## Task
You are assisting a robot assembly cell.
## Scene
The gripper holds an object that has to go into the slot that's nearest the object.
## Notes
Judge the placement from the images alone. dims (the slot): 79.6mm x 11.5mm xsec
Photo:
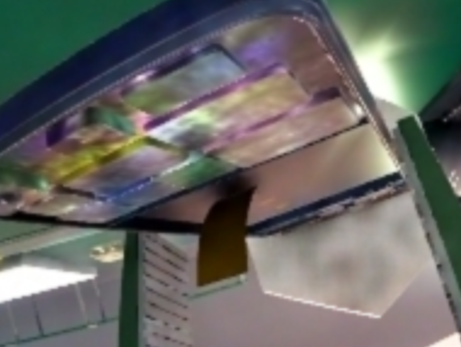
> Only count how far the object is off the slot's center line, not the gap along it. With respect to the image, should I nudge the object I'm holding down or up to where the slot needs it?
up
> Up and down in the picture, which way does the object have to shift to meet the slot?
Up
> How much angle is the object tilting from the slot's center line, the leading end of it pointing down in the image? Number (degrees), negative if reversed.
0
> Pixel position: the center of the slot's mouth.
(340, 204)
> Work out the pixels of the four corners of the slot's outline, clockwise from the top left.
(265, 218), (410, 167), (417, 188), (272, 239)
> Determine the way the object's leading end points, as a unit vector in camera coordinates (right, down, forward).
[0.22, 0.18, 0.96]
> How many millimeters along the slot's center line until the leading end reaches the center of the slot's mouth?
Hard to tell when looking along the axis: about 17 to 42 mm. A look from the side would settle it.
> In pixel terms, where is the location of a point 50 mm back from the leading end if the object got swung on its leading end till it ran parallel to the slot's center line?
(316, 194)
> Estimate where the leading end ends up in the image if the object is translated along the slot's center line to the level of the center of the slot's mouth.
(338, 209)
